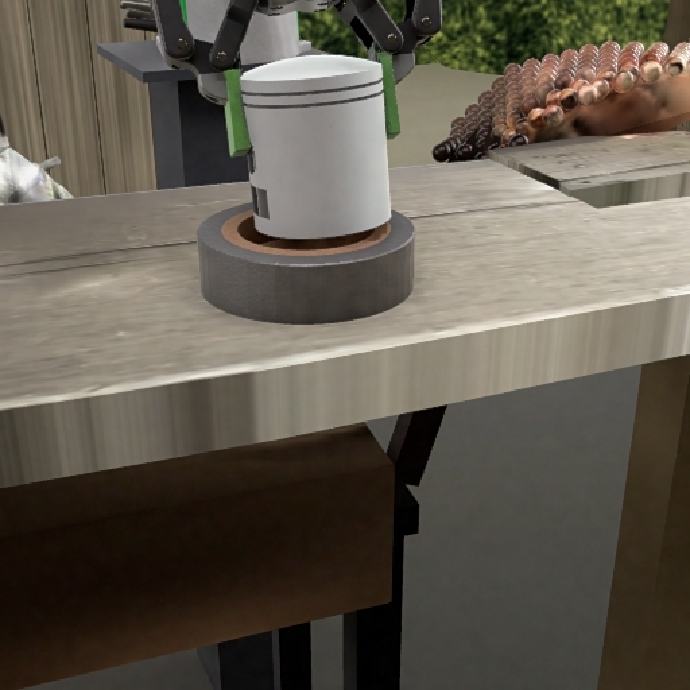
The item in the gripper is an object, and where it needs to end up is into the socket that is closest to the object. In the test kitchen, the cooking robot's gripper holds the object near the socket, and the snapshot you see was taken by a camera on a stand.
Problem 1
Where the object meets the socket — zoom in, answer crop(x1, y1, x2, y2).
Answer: crop(150, 20, 500, 370)
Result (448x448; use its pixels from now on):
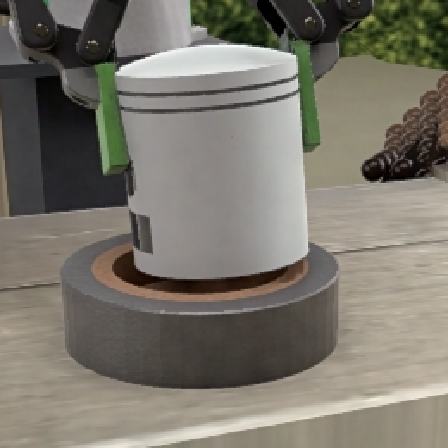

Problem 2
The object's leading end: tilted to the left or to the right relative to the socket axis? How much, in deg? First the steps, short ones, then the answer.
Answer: Leading end at (221, 255)
50 mm back along its center line: (210, 128)
If it were straight, that would be at (220, 129)
The difference has a component of 10.0 px to the left
At about 2.62 px/mm, that's 10.0 / 2.62 = 3.8 mm
Its top leans asin(3.8 / 50) = 4° that way, so its leading end points to the right
Final answer: Right, 4°

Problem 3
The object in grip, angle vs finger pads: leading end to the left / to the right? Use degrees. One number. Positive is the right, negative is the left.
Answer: 0

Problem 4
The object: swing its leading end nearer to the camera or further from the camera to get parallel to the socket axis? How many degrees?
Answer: Further, 4°
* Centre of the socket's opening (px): (200, 264)
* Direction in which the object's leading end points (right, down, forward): [0.08, 0.93, 0.36]
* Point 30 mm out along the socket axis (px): (199, 190)
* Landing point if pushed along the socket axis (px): (222, 263)
